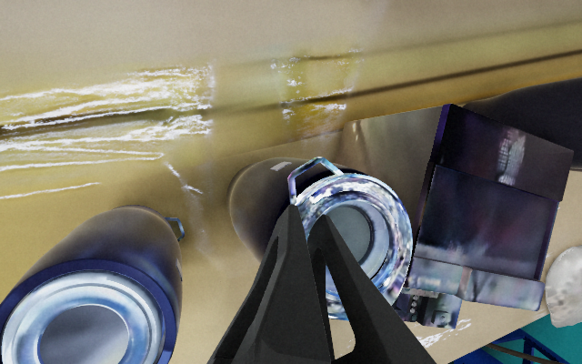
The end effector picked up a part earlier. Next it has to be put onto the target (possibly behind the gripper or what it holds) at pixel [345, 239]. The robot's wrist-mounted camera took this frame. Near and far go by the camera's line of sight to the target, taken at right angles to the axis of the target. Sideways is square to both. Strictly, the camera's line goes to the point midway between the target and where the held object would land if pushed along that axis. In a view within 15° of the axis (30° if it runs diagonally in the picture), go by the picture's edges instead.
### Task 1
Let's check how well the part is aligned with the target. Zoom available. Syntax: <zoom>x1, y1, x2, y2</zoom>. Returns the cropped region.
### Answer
<zoom>220, 90, 480, 350</zoom>
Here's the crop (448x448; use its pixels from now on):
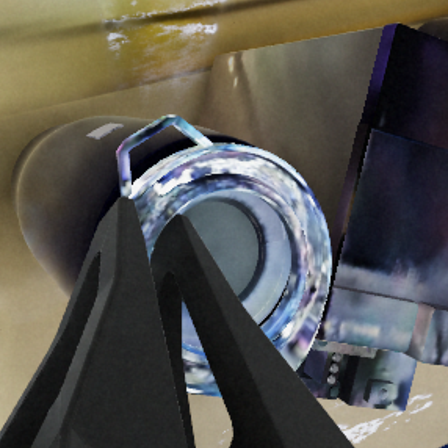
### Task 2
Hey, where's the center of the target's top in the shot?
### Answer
(216, 257)
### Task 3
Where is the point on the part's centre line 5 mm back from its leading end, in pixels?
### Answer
(219, 267)
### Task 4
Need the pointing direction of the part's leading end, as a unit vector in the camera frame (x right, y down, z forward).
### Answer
[-0.30, -0.10, 0.95]
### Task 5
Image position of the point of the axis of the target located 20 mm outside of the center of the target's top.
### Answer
(250, 274)
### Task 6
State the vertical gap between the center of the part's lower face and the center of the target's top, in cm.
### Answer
0.81 cm
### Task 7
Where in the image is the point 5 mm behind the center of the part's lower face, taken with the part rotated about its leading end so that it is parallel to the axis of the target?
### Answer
(219, 266)
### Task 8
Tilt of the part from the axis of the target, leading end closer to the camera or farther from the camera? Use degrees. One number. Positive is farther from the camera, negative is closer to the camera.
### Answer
0
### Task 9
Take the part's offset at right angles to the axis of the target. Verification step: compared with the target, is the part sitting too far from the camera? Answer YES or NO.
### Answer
NO
